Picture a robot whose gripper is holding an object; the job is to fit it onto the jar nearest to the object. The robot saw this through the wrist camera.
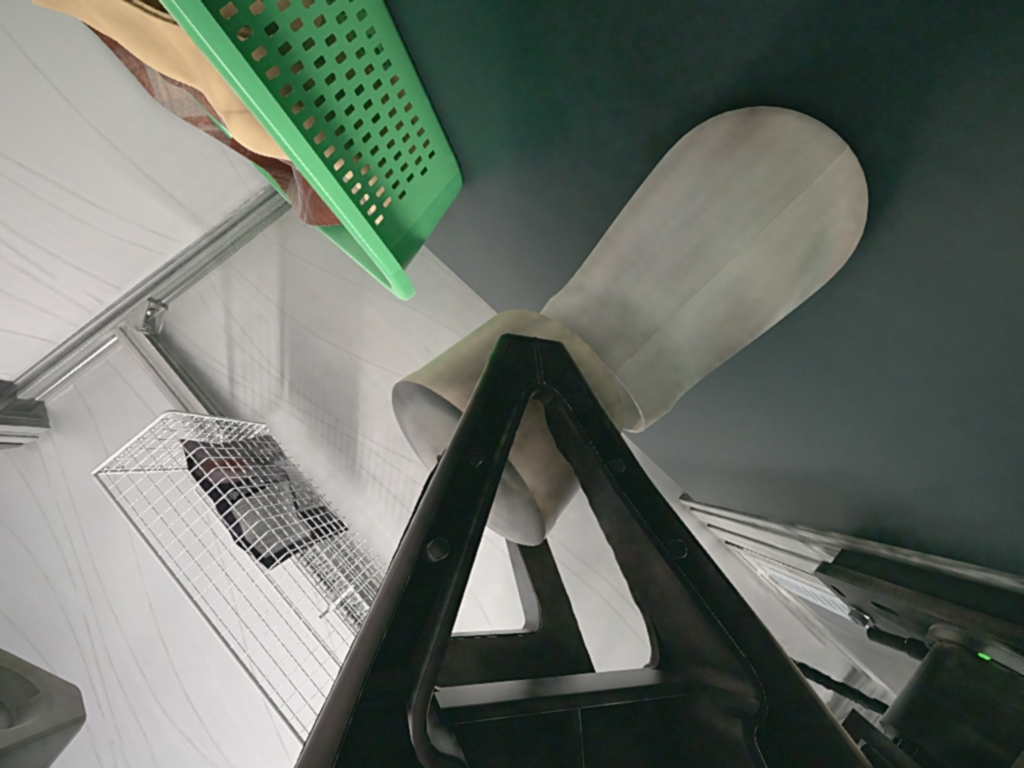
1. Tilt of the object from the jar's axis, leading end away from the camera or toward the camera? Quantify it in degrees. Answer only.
23° away

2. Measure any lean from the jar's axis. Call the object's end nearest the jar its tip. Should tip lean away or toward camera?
toward

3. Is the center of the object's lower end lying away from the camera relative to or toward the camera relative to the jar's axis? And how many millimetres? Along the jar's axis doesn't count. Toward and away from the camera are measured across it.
5.6 mm toward

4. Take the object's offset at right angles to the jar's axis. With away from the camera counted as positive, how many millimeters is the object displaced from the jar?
-5.6 mm

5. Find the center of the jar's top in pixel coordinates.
(582, 379)

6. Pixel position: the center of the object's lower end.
(544, 387)

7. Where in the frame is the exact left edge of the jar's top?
(528, 327)

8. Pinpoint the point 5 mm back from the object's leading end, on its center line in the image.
(534, 397)

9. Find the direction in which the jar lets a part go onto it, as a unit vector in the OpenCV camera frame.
[0.71, -0.69, 0.14]

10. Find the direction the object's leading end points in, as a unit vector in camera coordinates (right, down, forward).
[0.64, -0.57, 0.51]

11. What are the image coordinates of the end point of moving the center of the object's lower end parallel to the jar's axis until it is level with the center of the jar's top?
(571, 360)
